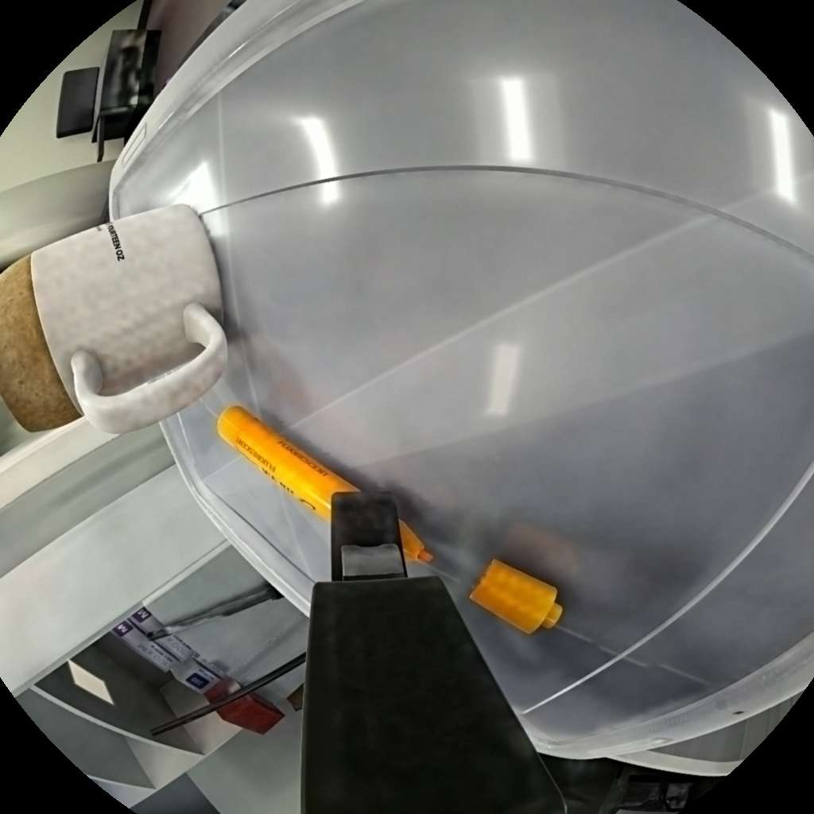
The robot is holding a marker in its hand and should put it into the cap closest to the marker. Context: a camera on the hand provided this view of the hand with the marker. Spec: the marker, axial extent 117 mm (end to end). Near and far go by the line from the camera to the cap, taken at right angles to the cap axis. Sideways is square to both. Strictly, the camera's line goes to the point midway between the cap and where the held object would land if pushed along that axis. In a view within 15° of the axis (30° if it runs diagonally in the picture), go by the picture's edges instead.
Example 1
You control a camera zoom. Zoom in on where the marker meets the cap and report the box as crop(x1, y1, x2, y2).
crop(400, 510, 530, 640)
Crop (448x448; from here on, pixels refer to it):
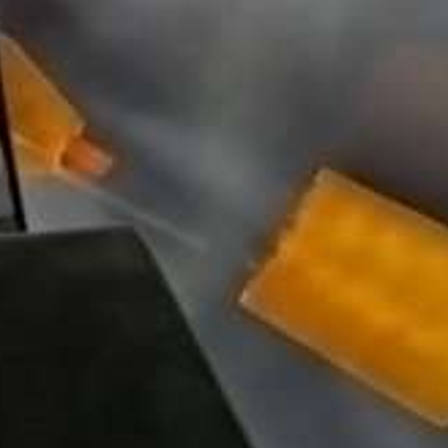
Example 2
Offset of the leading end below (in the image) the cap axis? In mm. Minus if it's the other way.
+3.7
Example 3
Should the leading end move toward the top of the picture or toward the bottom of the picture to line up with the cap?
Up
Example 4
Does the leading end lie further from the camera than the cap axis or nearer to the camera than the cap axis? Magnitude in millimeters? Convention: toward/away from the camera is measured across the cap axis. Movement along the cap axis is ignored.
Unclear from this view: probably between 13.0 mm nearer and 11.0 mm further. A closer look or another angle would help.
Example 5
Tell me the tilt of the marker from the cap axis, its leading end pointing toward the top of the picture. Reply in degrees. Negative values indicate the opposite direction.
+2
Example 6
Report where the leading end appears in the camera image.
[108, 172]
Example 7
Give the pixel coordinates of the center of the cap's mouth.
[282, 235]
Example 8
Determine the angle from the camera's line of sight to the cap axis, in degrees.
87
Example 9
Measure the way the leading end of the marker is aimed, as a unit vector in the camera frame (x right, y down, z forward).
[0.83, 0.40, -0.39]
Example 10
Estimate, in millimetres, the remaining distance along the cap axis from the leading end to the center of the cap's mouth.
18.4 mm
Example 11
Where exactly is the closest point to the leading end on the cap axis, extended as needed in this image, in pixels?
[128, 142]
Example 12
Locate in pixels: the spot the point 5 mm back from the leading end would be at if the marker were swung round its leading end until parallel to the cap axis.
[67, 146]
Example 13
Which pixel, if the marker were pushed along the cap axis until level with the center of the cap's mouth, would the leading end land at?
[262, 265]
